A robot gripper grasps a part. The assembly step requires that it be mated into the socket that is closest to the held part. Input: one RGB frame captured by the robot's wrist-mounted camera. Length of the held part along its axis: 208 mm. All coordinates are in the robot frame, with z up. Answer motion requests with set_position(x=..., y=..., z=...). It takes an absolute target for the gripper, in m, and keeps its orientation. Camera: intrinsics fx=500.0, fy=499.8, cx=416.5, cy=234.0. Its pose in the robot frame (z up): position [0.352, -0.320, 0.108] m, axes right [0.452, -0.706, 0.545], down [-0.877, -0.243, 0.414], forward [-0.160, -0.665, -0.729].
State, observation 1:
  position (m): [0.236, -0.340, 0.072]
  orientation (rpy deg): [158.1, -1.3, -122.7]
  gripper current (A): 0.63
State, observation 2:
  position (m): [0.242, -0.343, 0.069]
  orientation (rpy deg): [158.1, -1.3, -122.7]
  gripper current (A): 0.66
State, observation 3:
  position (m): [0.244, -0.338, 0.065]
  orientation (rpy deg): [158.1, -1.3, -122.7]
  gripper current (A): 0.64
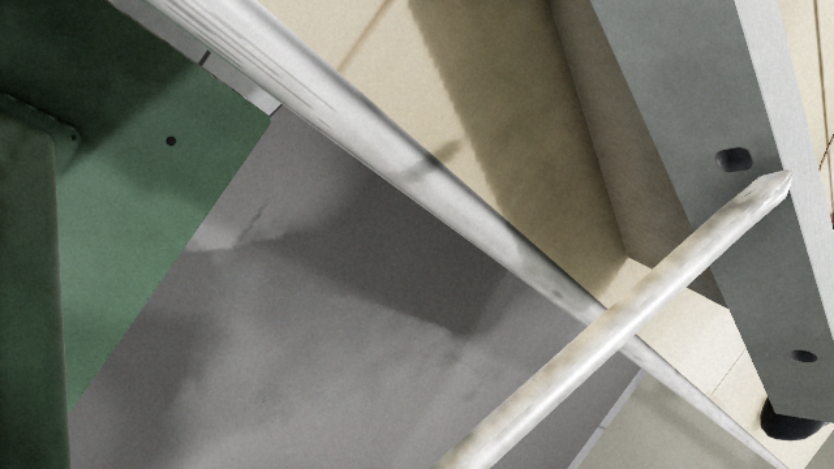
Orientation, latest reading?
[158.1, -1.3, -122.7]
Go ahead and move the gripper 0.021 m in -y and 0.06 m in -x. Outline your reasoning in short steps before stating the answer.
Now at [0.244, -0.338, 0.065]
Move by [-0.060, -0.021, 0.000]
x: 0.244 - 0.060 = 0.184
y: -0.338 - 0.021 = -0.359
z: 0.065 + 0.000 = 0.065
Answer: set_position(x=0.184, y=-0.359, z=0.065)
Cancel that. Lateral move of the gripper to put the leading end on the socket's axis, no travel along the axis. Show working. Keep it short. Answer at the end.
Now at [0.244, -0.338, 0.065]
Move by [-0.004, 0.001, -0.008]
x: 0.244 - 0.004 = 0.240
y: -0.338 + 0.001 = -0.337
z: 0.065 - 0.008 = 0.057
Answer: set_position(x=0.240, y=-0.337, z=0.057)
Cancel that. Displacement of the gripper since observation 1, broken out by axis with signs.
[0.008, 0.002, -0.007]
